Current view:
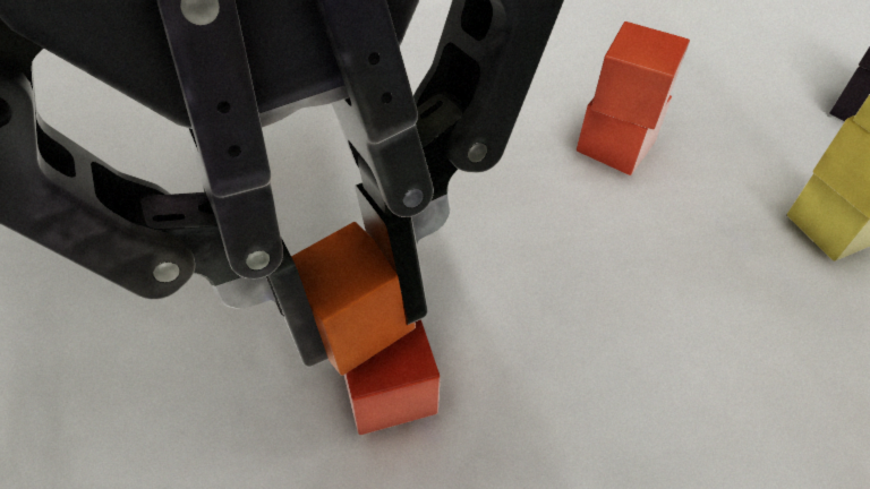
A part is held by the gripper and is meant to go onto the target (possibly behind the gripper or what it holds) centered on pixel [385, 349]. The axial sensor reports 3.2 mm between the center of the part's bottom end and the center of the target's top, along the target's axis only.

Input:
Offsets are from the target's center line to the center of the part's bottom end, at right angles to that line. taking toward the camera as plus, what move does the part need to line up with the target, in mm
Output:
+7 mm

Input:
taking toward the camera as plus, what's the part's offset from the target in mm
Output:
-7 mm

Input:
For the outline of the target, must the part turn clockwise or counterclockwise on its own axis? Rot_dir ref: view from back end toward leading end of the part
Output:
clockwise

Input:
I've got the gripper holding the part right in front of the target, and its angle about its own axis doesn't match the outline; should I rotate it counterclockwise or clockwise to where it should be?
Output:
Rotate it 21° clockwise.

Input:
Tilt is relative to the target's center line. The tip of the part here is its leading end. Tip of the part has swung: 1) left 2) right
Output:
2

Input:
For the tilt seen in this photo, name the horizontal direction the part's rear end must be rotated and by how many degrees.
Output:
Right, 5°

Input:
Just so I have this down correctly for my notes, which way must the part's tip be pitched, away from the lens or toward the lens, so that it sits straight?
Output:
Away

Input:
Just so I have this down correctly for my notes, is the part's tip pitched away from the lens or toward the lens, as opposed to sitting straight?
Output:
Toward

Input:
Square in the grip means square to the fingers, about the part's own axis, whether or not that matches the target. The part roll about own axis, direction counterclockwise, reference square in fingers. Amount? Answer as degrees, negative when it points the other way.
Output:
11
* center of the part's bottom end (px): (356, 324)
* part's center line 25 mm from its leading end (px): (340, 268)
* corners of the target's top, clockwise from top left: (333, 323), (416, 303), (441, 376), (351, 400)
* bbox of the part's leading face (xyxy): [296, 278, 417, 378]
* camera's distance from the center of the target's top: 19.6 cm
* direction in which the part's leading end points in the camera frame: [0.08, 0.69, 0.72]
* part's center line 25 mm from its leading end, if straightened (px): (348, 274)
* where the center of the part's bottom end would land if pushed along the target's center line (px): (356, 330)
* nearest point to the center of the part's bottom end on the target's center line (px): (385, 343)
